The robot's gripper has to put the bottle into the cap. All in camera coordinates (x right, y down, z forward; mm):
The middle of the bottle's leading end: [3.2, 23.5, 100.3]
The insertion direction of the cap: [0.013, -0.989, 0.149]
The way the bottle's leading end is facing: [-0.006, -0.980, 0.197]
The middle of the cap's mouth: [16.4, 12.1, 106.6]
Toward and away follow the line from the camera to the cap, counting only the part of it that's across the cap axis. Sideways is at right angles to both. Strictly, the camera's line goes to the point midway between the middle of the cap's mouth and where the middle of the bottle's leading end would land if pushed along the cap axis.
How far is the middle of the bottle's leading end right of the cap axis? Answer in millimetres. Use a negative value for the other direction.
-12.5

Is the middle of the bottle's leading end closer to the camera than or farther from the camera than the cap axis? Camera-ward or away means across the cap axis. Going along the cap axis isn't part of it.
closer

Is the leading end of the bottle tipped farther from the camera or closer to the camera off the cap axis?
farther

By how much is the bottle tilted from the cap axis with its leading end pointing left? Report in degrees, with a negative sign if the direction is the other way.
1
